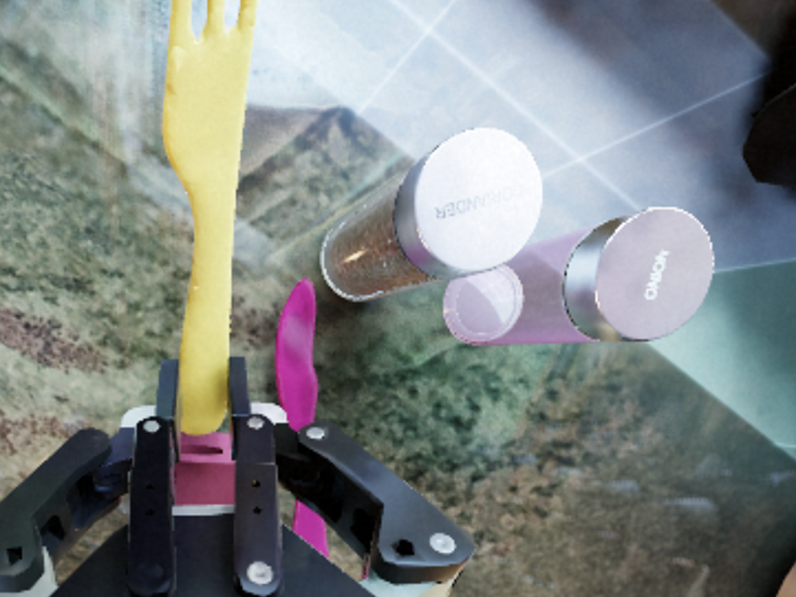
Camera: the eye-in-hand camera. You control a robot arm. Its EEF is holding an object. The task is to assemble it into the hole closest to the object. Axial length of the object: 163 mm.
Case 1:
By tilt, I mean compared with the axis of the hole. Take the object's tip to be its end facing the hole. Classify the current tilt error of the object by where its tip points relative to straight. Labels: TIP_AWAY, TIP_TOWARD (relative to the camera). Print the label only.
TIP_AWAY

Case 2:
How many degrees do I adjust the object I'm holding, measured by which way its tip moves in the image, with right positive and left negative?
-7°

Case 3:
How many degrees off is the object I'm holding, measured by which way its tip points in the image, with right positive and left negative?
7°

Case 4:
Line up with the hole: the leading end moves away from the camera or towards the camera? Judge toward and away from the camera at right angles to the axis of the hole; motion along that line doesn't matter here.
Towards

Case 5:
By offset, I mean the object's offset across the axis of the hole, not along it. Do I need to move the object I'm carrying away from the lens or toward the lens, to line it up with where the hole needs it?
I need to move it toward the lens.

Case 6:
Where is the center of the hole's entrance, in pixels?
(195, 449)

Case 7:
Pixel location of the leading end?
(198, 434)

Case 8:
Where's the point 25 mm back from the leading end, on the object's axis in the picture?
(200, 388)

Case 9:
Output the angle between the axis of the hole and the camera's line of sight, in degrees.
47

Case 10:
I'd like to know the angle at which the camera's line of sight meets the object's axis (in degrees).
47

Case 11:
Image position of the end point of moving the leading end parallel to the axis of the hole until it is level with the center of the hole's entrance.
(197, 438)
